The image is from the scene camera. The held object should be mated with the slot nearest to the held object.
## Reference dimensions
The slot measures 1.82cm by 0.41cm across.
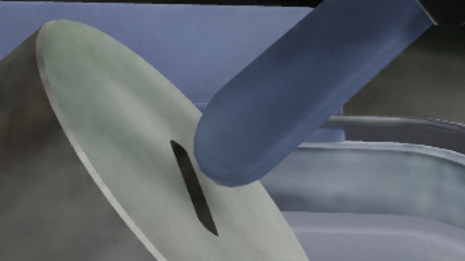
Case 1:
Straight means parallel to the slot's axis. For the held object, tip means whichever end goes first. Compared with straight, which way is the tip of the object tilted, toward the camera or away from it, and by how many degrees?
Toward the camera, 3°
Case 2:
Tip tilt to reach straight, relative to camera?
3° away from the camera.
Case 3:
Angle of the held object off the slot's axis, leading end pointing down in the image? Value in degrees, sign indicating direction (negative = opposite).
1
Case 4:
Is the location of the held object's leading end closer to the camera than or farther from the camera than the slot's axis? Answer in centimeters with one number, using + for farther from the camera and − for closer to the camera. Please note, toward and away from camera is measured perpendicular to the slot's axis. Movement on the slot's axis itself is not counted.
-0.10
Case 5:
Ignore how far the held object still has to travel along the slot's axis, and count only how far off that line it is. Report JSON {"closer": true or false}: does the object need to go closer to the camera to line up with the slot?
{"closer": false}
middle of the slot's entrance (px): (193, 186)
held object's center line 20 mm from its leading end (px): (318, 68)
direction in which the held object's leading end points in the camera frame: [-0.76, 0.64, 0.08]
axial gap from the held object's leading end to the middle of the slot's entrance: 0.26 cm
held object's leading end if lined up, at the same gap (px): (208, 173)
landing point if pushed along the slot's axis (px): (185, 180)
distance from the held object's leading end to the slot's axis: 0.16 cm
